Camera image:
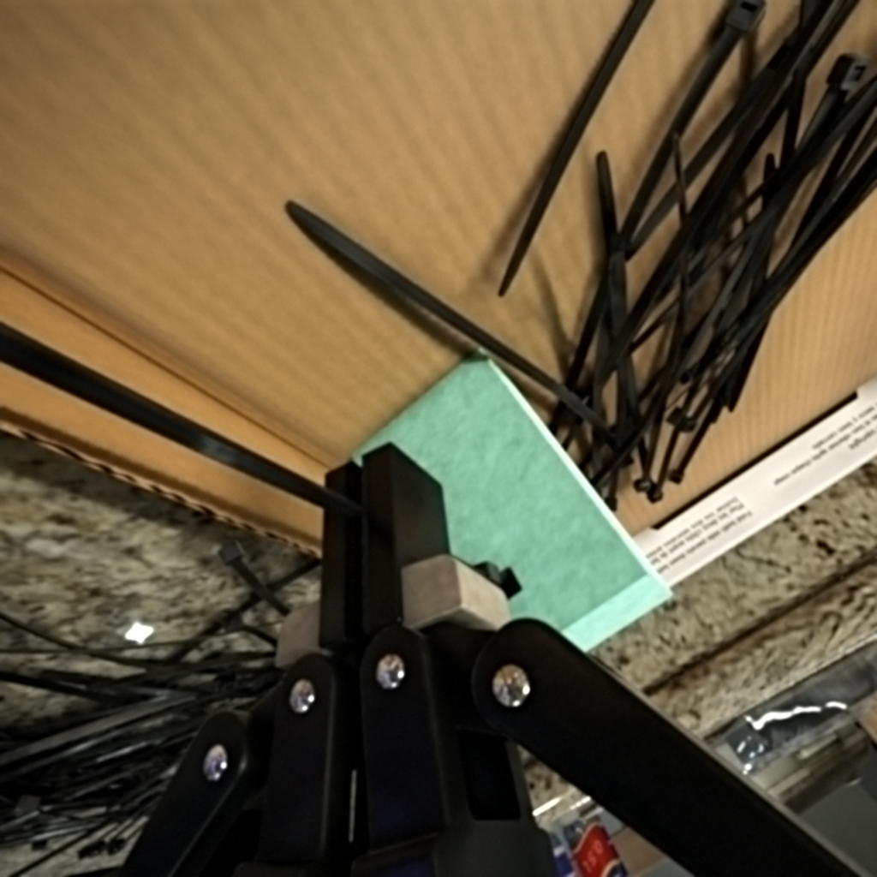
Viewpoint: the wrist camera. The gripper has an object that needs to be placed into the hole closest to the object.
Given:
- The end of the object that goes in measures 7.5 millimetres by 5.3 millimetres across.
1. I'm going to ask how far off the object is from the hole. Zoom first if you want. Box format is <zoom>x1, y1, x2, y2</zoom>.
<zoom>450, 540, 550, 640</zoom>
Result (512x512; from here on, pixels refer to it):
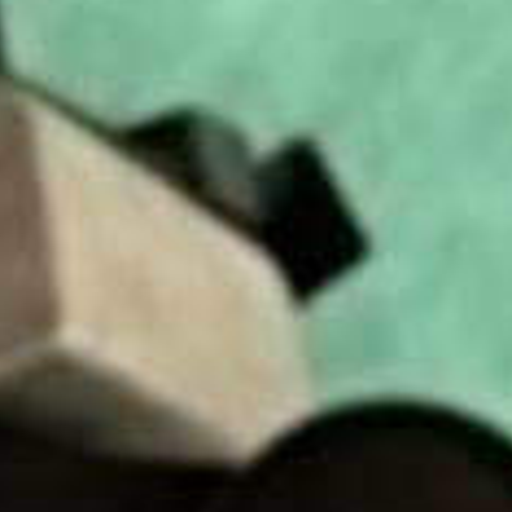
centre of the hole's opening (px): (265, 244)
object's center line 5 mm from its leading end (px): (164, 182)
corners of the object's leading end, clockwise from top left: (139, 182), (259, 138), (279, 231), (156, 274)
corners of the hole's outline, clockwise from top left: (165, 235), (303, 135), (370, 253), (226, 354)
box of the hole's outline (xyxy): [165, 135, 370, 354]
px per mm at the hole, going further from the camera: 17.5
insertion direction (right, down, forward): [0.51, 0.39, 0.76]
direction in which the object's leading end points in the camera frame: [0.53, 0.44, 0.72]
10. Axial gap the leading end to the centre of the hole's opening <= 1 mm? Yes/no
yes
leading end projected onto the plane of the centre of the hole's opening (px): (214, 209)
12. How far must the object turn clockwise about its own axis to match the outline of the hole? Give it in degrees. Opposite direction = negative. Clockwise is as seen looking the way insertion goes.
-15.6
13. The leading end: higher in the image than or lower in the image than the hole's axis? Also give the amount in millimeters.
higher, 0.6 mm
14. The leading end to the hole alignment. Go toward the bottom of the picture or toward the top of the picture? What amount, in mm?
down, 0.6 mm
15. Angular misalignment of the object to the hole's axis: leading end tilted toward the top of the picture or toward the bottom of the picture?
down
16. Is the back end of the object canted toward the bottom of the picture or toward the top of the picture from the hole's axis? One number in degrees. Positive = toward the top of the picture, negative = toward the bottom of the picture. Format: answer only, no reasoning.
2.8
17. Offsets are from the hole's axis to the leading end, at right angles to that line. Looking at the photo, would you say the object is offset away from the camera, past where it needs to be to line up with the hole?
Yes
